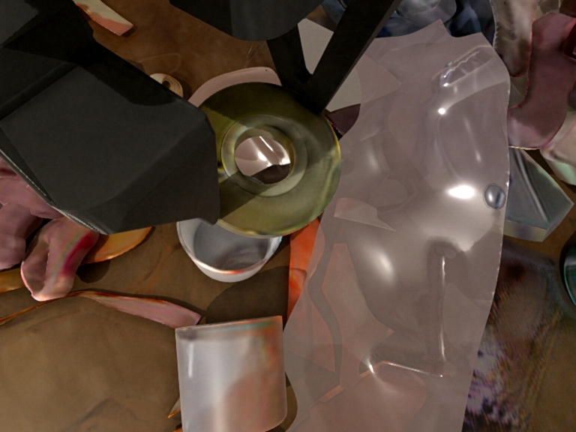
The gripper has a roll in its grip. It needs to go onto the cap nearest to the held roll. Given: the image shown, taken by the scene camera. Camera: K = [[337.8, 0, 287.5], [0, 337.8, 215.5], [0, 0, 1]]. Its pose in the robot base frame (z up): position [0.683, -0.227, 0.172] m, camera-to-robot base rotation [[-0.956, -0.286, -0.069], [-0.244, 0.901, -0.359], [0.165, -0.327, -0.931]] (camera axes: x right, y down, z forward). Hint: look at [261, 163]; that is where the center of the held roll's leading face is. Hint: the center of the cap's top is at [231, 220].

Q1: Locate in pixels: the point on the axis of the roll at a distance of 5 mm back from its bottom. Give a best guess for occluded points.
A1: [263, 159]

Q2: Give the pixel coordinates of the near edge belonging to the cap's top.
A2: [224, 273]

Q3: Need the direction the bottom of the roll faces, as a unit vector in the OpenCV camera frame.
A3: [-0.22, 0.20, 0.95]

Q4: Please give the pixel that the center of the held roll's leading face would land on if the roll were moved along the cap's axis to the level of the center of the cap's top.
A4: [257, 183]

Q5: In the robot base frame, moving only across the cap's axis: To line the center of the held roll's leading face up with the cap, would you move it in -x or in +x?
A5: +x

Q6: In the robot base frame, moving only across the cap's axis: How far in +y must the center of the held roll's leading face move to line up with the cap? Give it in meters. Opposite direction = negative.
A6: 0.019

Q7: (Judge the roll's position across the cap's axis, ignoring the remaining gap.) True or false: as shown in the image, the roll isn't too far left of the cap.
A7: True

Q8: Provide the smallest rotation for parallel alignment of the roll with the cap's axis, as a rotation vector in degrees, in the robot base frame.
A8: [6, 5, 0]

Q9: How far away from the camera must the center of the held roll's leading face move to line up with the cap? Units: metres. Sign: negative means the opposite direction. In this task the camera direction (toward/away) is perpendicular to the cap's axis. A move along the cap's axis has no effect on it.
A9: -0.018

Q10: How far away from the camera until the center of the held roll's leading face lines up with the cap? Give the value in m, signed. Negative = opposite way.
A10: -0.018

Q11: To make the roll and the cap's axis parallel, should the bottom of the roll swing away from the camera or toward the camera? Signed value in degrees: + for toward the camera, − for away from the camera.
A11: 7

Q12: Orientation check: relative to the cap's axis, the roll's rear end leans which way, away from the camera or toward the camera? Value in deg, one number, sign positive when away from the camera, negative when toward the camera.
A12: -7

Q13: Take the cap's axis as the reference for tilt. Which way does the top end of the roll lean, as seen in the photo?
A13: Right

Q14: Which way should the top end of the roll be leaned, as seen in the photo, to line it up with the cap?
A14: Left

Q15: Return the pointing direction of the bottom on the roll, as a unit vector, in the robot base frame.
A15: [0.09, -0.10, -0.99]
